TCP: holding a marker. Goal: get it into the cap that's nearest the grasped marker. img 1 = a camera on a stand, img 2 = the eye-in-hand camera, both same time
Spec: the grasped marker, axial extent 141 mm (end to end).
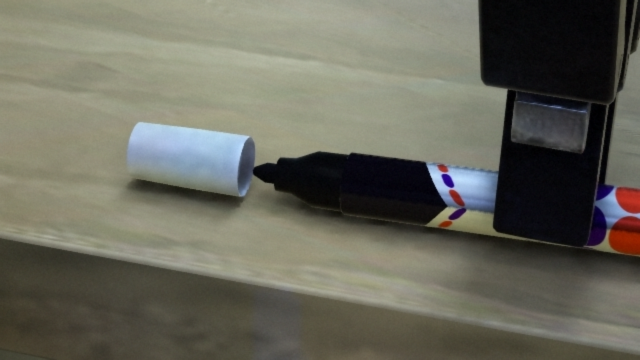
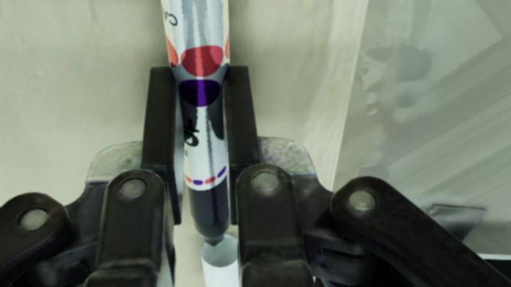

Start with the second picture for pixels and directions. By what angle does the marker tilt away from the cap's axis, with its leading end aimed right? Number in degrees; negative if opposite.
-1
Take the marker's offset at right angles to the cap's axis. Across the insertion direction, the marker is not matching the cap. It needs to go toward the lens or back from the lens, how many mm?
Toward the lens, 2.0 mm.
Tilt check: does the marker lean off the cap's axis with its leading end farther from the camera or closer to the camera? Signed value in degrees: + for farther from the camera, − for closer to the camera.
1
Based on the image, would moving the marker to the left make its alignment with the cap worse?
Yes
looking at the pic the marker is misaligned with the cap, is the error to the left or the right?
to the left
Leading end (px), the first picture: (252, 170)
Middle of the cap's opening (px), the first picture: (246, 166)
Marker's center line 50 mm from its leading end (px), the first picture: (460, 198)
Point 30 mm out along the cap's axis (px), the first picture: (370, 185)
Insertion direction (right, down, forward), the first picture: [-0.97, -0.15, 0.22]
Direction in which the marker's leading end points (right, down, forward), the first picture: [-0.96, -0.13, 0.23]
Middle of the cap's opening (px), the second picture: (220, 250)
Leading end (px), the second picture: (214, 244)
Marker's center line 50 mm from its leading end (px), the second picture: (206, 151)
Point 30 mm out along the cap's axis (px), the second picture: (216, 197)
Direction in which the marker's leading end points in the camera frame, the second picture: [-0.01, 0.68, 0.73]
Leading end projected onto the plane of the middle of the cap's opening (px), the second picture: (214, 246)
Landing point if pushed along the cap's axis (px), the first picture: (249, 170)
